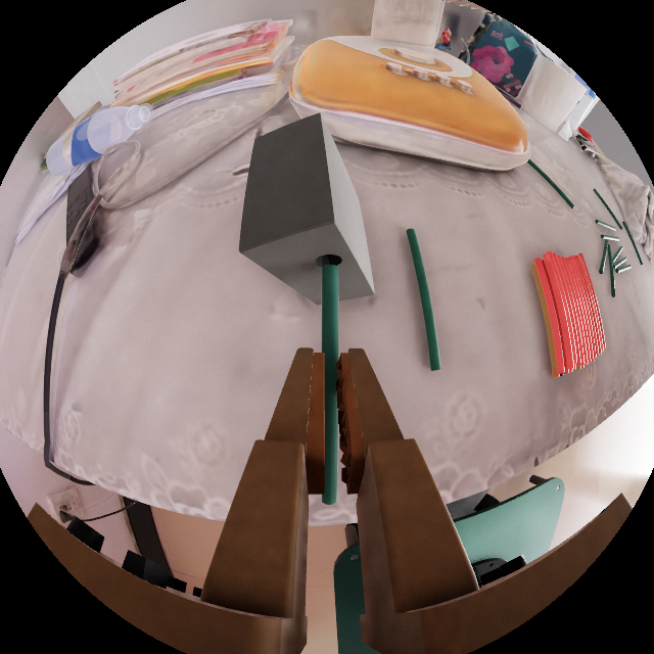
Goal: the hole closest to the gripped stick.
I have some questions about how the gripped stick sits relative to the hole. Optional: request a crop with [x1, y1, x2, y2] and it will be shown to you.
[250, 220, 410, 380]
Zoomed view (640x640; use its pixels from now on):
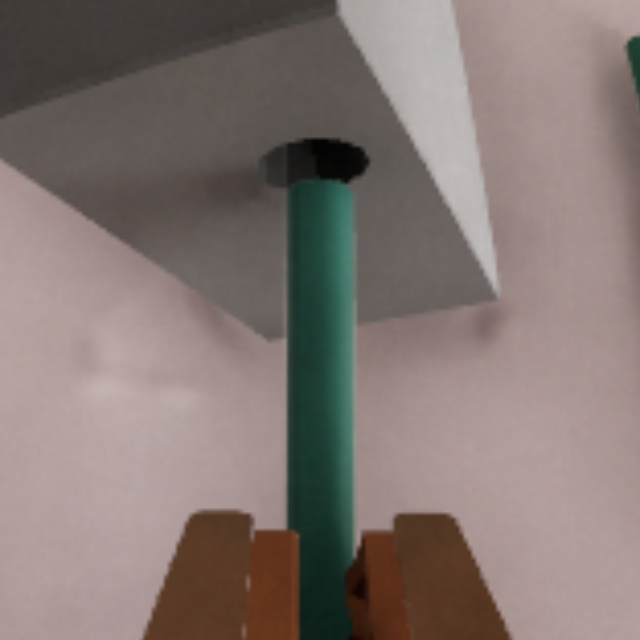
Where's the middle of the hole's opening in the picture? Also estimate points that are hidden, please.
(312, 166)
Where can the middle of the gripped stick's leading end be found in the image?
(319, 187)
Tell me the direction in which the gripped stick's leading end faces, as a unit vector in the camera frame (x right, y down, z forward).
[0.00, -1.00, 0.08]
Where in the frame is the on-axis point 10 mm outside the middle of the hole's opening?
(323, 287)
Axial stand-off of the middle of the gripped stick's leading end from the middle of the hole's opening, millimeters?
1.9 mm
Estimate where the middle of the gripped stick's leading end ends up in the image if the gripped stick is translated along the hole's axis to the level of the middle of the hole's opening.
(317, 165)
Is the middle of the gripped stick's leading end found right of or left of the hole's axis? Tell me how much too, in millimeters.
0.4 mm right
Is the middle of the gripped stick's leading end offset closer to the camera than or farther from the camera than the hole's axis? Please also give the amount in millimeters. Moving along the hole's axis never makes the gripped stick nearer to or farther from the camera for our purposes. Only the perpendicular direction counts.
0.0 mm
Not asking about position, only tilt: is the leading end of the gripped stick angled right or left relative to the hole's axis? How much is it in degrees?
5 degrees right
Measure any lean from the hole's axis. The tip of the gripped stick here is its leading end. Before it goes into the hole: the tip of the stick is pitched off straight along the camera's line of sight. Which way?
Toward the lens
